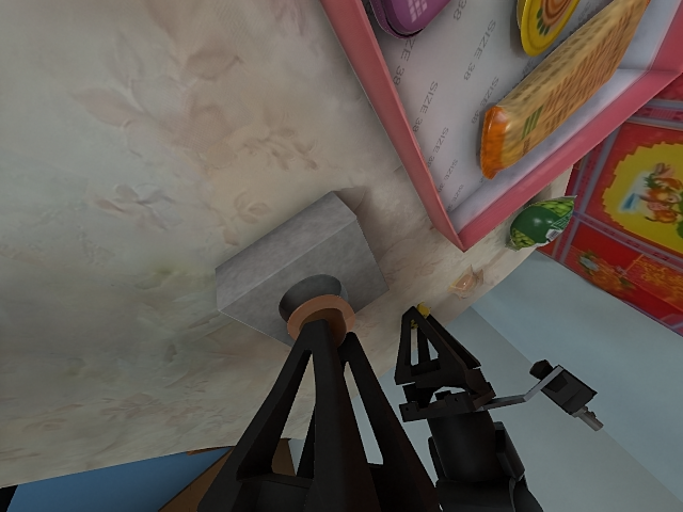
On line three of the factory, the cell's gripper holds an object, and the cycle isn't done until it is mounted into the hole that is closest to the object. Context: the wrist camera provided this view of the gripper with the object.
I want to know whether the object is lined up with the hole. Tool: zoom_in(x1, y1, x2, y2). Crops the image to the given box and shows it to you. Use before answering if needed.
zoom_in(240, 220, 400, 380)
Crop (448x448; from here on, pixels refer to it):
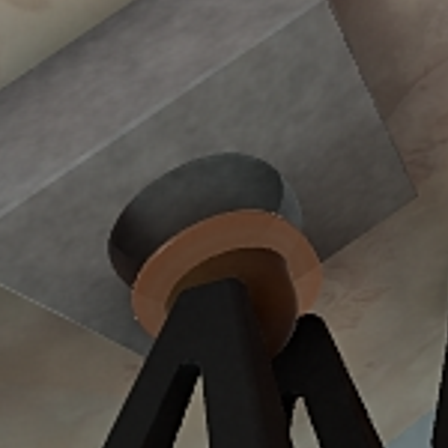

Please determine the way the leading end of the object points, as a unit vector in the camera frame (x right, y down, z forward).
[-0.37, -0.57, 0.73]

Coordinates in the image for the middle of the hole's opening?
(217,236)

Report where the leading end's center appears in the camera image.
(237,286)

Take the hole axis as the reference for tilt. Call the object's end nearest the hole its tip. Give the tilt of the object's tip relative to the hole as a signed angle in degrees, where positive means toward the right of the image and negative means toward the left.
+3°

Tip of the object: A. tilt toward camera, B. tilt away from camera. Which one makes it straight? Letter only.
A

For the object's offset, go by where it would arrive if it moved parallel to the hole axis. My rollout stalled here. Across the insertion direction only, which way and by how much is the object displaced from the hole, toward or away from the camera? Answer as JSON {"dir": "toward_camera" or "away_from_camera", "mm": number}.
{"dir": "away_from_camera", "mm": 9.2}

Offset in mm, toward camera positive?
-9.2 mm

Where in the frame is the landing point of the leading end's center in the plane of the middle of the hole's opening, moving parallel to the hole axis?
(224,259)

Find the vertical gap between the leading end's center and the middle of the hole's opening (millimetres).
7.6 mm

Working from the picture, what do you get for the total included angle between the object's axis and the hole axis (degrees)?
5 degrees
